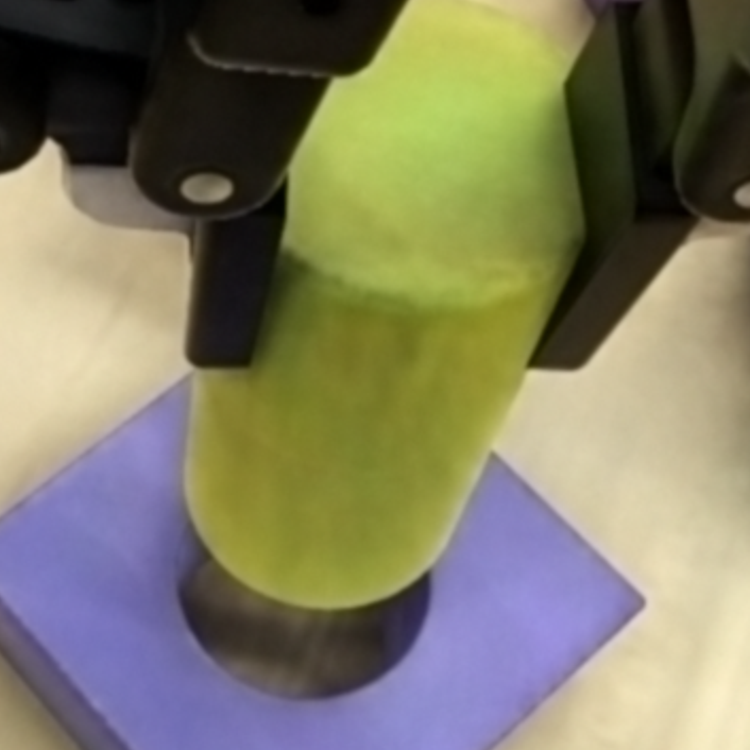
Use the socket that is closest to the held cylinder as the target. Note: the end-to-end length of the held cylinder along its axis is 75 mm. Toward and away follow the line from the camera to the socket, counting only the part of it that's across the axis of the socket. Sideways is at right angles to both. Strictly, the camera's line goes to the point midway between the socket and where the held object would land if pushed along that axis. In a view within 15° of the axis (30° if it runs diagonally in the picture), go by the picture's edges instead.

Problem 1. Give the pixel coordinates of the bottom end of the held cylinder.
[320, 483]
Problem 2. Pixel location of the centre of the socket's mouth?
[303, 574]
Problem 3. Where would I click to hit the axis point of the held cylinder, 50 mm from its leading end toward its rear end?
[377, 283]
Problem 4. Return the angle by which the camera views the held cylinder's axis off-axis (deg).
27°
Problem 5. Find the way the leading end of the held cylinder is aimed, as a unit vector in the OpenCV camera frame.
[-0.02, 0.46, 0.89]
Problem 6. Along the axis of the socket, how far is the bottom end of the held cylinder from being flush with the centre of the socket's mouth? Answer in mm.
25.0 mm
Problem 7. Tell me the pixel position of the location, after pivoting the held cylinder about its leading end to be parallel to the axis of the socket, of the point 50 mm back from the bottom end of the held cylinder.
[383, 303]
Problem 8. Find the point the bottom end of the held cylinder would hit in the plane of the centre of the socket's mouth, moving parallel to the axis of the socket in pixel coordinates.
[298, 546]
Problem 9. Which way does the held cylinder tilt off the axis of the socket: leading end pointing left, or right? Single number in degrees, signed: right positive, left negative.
2
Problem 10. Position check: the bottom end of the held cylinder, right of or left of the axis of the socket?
Left
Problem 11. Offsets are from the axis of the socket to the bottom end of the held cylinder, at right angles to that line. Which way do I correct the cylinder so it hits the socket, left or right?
right
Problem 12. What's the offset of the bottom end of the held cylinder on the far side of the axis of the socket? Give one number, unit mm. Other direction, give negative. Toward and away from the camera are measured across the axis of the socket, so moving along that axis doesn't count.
4.1
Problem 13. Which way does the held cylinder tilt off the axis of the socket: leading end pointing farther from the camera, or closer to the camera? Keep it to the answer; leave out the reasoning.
Closer
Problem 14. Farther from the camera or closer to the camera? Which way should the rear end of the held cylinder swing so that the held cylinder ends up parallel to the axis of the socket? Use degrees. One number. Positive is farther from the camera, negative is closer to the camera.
-3
